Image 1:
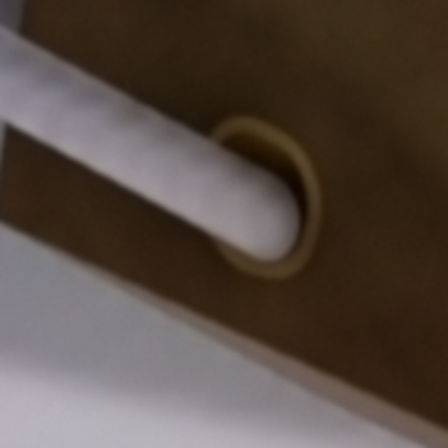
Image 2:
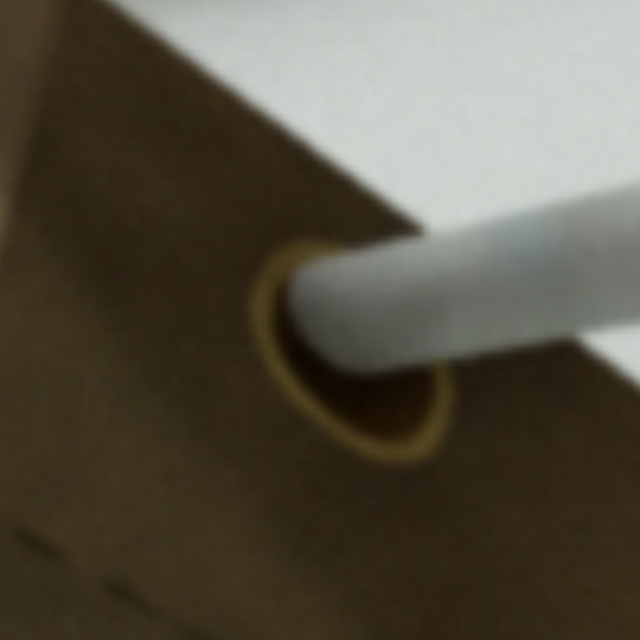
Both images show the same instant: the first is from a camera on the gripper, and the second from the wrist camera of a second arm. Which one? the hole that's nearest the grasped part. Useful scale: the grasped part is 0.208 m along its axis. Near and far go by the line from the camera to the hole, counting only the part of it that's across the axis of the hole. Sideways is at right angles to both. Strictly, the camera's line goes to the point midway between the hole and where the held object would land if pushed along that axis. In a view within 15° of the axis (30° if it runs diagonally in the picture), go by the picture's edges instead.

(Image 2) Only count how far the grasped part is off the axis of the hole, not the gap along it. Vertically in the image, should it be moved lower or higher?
Lower
